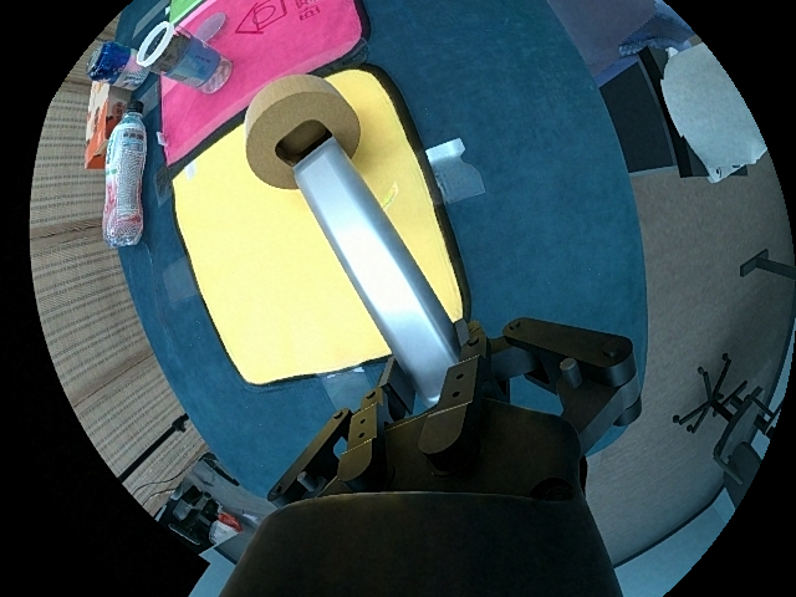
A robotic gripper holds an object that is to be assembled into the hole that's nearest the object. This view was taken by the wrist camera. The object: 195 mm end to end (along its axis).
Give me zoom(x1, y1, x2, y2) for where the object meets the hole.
zoom(210, 90, 450, 330)
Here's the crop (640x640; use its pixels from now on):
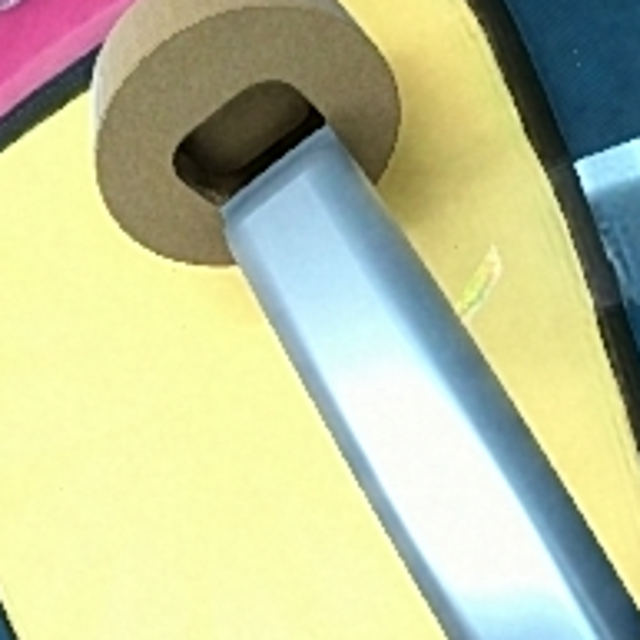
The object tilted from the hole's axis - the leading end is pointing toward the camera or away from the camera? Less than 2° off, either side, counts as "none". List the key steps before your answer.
If it were straight, the object would be seen about 34° from end-on
It's seen about 51° from end-on
Its back end leans 51 - 34 = 17° away from the camera, so its leading end points toward the camera
Final answer: toward
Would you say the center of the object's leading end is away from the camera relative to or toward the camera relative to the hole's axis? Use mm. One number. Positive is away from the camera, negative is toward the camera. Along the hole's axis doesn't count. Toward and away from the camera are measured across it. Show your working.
Leading end at (272, 165), hole at (251, 147)
Gap along the axis ≈ 1.7 mm
Pushed straight in, it lands at (270, 162)
Its miss has a component of 21.1 px away from the camera
Scale that way ≈ 3.05 px/mm
Offset = 21.1 / 3.05 = 6.9 mm
Final answer: +6.9
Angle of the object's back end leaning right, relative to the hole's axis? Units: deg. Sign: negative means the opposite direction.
+6
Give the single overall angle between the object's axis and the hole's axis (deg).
18°
